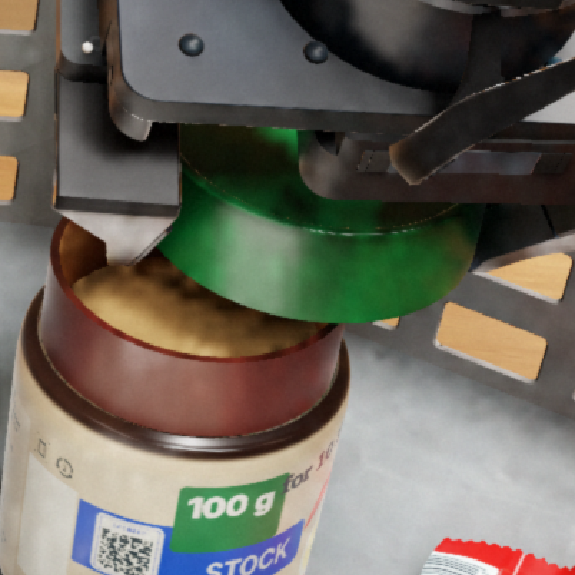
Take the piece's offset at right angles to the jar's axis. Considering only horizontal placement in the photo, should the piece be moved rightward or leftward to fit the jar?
It should be moved leftward.
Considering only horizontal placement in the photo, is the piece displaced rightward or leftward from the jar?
It's displaced rightward.
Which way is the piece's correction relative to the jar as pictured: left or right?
Left
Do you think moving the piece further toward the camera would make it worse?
No
